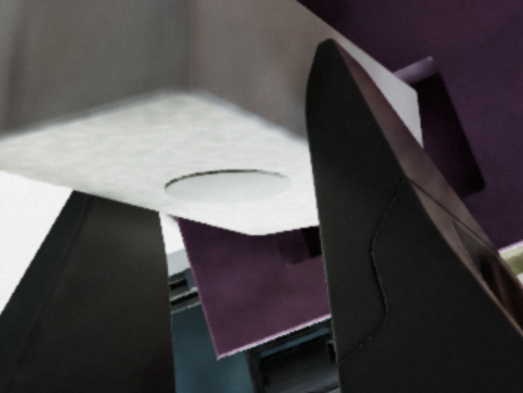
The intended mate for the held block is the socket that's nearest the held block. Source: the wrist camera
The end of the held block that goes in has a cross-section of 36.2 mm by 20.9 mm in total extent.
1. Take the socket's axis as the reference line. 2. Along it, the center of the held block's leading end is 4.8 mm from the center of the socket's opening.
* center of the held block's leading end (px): [335, 165]
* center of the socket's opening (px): [358, 162]
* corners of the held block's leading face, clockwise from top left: [251, 131], [419, 91], [432, 206], [255, 237]
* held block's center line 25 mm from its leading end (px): [265, 133]
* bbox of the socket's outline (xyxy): [242, 55, 487, 268]
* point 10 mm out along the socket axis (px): [340, 159]
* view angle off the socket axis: 18°
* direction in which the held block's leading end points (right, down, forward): [0.45, 0.32, 0.83]
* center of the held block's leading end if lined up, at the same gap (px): [350, 161]
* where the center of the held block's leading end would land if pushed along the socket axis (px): [344, 167]
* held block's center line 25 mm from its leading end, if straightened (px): [282, 158]
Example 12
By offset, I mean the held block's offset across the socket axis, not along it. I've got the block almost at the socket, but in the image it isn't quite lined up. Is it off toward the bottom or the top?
bottom
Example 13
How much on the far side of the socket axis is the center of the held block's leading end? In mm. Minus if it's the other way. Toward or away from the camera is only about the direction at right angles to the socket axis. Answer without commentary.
2.7
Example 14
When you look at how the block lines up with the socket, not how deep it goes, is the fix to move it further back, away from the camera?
No
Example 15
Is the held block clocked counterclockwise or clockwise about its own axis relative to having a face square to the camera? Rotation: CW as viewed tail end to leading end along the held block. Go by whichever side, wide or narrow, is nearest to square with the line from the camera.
counterclockwise
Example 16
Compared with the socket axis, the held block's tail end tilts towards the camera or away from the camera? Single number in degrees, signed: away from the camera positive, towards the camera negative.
9
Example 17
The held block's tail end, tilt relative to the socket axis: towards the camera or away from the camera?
away
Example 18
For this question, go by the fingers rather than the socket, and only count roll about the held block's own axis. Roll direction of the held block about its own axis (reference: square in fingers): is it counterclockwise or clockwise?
clockwise
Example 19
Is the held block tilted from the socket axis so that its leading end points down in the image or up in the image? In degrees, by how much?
8° down
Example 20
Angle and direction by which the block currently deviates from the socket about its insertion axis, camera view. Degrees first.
12° clockwise
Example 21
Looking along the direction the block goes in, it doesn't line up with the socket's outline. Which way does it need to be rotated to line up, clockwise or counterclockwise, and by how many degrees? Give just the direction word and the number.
counterclockwise 12
